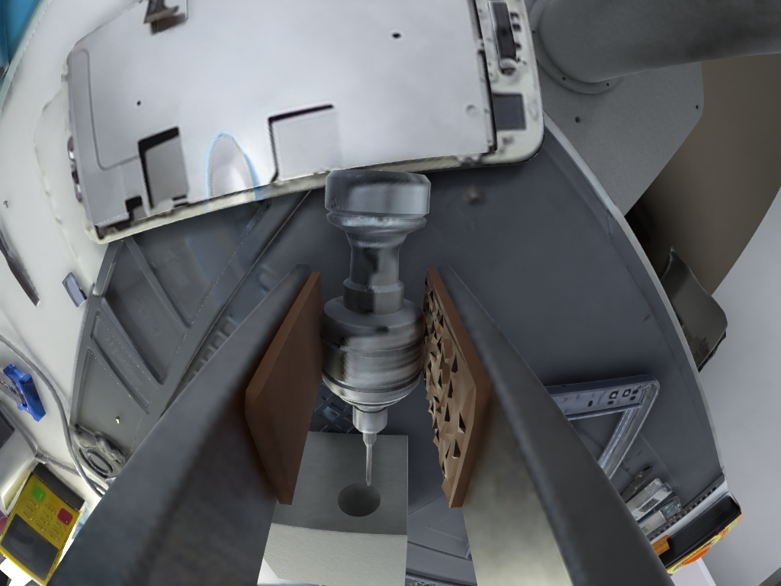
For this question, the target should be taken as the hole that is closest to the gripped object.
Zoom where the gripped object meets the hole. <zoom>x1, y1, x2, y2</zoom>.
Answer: <zoom>240, 360, 460, 580</zoom>
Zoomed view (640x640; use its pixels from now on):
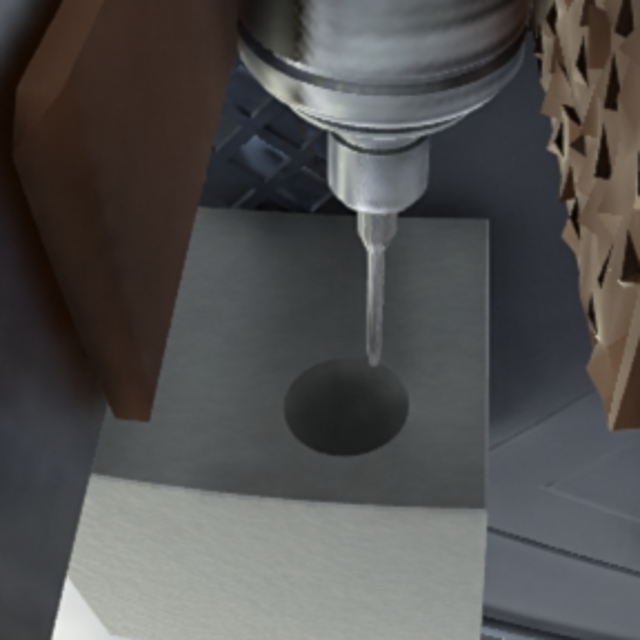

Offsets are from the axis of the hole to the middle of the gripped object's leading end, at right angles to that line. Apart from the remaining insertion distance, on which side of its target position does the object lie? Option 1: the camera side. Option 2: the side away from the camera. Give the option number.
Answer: 2

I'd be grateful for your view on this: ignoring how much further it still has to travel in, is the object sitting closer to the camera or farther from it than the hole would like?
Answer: farther

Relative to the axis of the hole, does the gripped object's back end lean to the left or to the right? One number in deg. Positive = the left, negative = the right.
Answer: -4

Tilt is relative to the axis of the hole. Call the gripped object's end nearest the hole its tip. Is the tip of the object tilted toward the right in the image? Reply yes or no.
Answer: no

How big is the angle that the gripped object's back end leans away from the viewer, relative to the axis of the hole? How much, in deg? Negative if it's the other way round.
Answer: +4

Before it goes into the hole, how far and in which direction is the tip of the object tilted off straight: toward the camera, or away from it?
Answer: 4° toward the camera

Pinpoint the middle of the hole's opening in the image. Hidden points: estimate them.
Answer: (346, 405)

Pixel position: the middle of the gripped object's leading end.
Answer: (373, 364)

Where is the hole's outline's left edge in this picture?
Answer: (283, 410)

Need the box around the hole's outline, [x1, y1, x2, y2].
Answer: [283, 357, 409, 456]

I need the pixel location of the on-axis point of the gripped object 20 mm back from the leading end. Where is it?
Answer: (376, 237)

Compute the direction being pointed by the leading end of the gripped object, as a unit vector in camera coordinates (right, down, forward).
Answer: [-0.05, 0.95, 0.30]

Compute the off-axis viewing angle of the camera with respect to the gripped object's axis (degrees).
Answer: 40

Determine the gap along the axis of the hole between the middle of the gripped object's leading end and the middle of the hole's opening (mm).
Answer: 6.3

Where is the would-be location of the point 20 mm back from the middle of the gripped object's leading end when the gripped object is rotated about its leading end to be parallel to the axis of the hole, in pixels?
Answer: (362, 248)

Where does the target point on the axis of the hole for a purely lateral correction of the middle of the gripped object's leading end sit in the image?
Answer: (342, 375)

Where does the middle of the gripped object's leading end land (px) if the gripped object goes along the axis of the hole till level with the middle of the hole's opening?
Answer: (376, 394)
